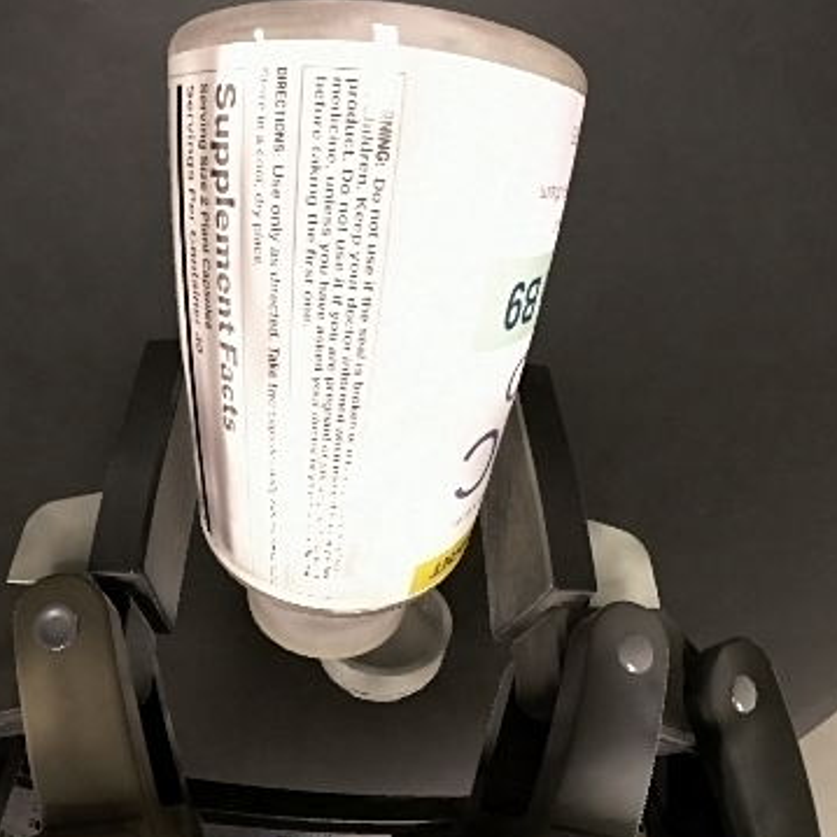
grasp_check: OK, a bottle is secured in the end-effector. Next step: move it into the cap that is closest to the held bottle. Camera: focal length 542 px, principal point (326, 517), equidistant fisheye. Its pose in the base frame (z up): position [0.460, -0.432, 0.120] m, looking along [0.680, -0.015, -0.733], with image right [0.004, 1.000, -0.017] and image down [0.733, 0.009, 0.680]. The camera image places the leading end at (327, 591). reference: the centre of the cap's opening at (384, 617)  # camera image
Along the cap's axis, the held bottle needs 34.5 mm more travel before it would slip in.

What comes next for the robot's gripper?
Swing the bottle's rear end 4 degrees left, pivoting on its leading end. Move the bottle 14.8 mm right and 19.6 mm away from the camera. Then slide it straight in.
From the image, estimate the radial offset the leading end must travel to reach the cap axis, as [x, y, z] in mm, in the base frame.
[0.0, 16.3, -18.4]
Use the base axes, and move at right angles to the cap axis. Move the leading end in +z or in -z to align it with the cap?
-z
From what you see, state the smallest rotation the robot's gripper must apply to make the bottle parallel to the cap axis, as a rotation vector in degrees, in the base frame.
[0, -1, 4]
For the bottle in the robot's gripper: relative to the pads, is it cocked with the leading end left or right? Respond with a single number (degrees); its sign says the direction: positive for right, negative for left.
+1
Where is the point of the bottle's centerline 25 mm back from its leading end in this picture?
(335, 508)
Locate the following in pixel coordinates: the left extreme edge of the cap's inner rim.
(324, 613)
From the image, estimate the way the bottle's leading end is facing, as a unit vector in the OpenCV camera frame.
[-0.06, 0.72, 0.69]
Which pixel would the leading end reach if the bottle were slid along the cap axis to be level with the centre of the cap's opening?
(327, 671)
